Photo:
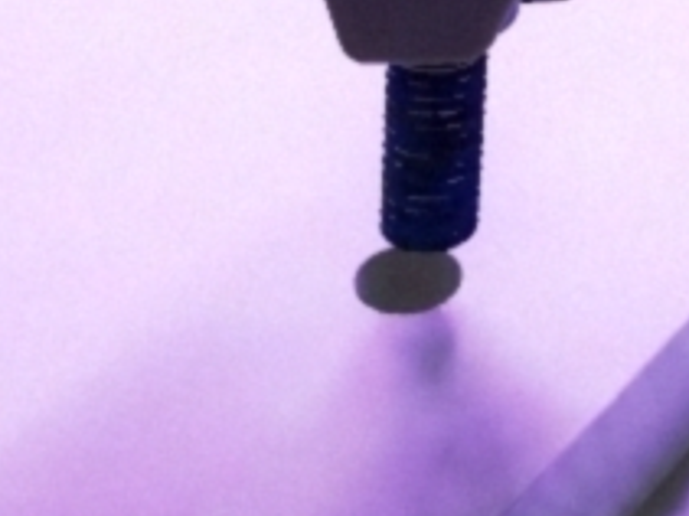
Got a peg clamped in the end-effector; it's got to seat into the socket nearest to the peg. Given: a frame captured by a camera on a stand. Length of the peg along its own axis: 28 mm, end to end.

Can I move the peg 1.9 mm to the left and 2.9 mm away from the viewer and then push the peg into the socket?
Not yet. Swing the peg's top 5 degrees to the left and 2 degrees toward the viewer, pivoting on its bottom. Then make that move, and guide it straight in.
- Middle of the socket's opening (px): (408, 277)
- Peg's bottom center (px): (429, 227)
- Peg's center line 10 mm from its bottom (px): (434, 120)
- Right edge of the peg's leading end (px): (478, 226)
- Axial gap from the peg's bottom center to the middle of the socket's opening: 7.0 mm
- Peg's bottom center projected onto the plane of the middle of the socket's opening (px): (432, 298)
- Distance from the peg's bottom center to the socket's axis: 3.5 mm
